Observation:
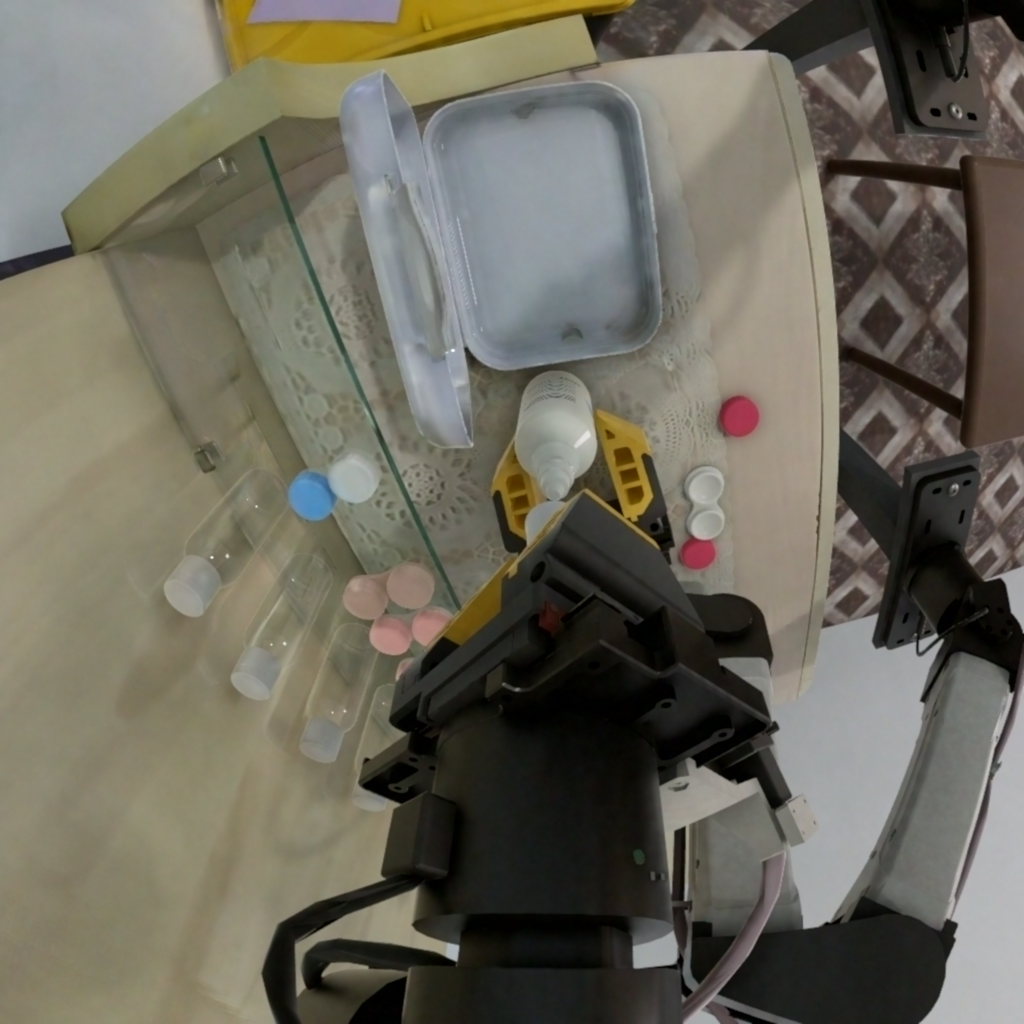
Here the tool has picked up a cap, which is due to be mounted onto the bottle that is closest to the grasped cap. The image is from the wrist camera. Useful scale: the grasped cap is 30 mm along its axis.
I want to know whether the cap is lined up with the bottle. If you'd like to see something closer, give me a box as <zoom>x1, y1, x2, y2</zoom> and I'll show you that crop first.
<zoom>490, 470, 590, 570</zoom>
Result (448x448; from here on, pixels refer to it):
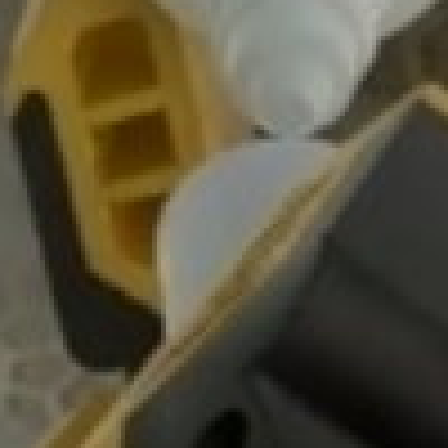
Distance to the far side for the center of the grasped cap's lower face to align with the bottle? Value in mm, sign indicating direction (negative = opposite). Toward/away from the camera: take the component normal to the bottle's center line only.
-2.5
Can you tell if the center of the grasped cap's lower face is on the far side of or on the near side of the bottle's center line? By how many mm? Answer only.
Far side, 2.5 mm
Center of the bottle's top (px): (291, 115)
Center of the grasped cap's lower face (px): (287, 244)
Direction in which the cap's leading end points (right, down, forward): [0.05, -0.55, 0.83]
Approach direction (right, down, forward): [0.07, -0.55, 0.83]
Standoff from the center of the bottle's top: 19.4 mm
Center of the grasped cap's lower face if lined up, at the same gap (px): (291, 222)
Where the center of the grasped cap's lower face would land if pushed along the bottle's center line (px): (287, 136)
